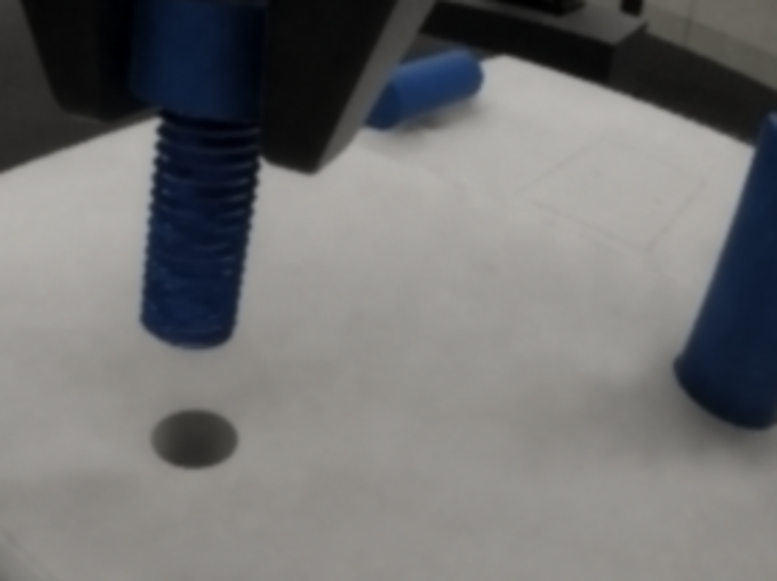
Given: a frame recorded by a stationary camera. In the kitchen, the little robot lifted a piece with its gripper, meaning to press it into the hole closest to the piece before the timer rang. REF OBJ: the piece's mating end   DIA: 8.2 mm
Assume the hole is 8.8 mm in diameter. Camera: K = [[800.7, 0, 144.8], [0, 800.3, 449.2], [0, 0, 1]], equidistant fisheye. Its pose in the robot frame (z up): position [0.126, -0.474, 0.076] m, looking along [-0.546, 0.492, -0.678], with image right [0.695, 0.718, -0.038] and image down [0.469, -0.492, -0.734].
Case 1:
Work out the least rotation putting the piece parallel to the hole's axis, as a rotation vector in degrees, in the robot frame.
[6, -3, 0]

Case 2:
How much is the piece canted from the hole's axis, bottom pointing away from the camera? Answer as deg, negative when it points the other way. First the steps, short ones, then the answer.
If it were straight, the piece would be seen about 56° from end-on
It's seen about 59° from end-on
Its upper end leans 59 - 56 = 3° farther from the camera, so its bottom points closer to the camera
=> -3

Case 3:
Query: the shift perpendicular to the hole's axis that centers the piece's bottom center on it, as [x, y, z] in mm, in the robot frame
[-2.8, 3.9, 0.0]

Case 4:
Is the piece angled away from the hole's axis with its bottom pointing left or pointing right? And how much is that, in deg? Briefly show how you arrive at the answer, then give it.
Bottom at (187, 325)
20 mm back along its center line: (213, 99)
If it were straight, that would be at (184, 101)
The difference has a component of 29.6 px right
At about 13.67 px/mm, that's 29.6 / 13.67 = 2.2 mm
Its upper end leans asin(2.2 / 20) = 6° that way, so its bottom points left
=> left, 6 degrees

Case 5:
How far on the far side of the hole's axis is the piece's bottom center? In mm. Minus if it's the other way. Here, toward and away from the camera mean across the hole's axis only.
-4.8

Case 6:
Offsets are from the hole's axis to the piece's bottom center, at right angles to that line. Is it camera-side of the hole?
Yes.

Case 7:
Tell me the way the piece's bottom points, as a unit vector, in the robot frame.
[-0.05, -0.10, -0.99]

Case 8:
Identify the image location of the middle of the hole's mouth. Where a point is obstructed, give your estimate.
(194, 437)

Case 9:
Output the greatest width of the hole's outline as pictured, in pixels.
85 px

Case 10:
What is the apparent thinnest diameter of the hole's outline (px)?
57 px

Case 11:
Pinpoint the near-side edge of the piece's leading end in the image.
(187, 352)

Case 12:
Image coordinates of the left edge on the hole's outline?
(151, 437)

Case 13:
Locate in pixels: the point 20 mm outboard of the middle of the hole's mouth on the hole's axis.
(194, 269)

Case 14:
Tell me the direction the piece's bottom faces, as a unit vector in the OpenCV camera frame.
[-0.07, 0.76, 0.65]

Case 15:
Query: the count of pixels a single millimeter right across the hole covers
9.6

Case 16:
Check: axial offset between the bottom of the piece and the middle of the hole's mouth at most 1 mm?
no

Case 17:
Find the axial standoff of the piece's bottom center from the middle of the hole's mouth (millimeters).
17.2 mm

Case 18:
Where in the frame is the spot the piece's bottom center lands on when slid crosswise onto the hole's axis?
(194, 296)

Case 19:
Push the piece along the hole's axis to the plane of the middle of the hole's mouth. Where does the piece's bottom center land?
(188, 469)
